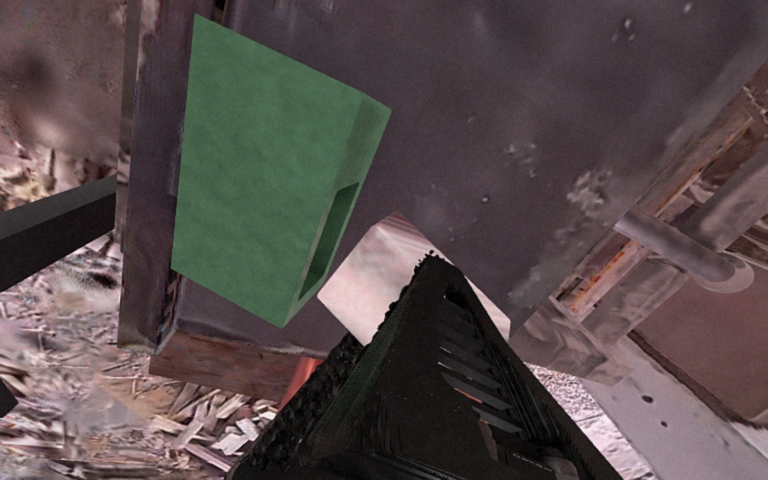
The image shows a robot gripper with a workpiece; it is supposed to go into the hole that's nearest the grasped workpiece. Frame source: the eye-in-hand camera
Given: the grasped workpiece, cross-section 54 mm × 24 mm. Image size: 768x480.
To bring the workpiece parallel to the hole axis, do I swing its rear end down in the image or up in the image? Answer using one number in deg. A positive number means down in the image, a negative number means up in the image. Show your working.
Leading end at (354, 254)
20 mm back along its center line: (384, 285)
If it were straight, that would be at (392, 274)
The difference has a component of 13.4 px down in the image
At about 2.2 px/mm, that's 13.4 / 2.2 = 6.1 mm
Its rear end leans asin(6.1 / 20) = 18° that way, so its leading end points up in the image
Answer: -18

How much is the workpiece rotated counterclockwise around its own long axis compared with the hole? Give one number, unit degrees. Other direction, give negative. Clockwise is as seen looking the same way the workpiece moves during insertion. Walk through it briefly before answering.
Across its leading end, its midline runs from (329, 284) to (385, 216)
Matched to the hole, that would run from (323, 288) to (390, 213)
So it's rolled about 11° counterclockwise
Answer: 11

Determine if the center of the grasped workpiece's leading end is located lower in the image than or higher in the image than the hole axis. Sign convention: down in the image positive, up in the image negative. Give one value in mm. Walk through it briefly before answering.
Leading end at (354, 254), hole at (328, 241)
Gap along the axis ≈ 13.6 mm
Pushed straight in, it lands at (328, 241)
Its miss has a component of 0.0 px down in the image
Scale that way ≈ 2.14 px/mm
Offset = 0.0 / 2.14 = 0.0 mm
Answer: 0.0

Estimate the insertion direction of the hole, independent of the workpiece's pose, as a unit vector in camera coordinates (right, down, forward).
[-0.89, -0.45, 0.06]

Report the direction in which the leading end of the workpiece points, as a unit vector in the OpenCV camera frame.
[-0.71, -0.70, 0.08]

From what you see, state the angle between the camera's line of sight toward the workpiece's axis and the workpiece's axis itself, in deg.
83°

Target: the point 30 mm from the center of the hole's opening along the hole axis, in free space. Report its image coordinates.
(385, 270)
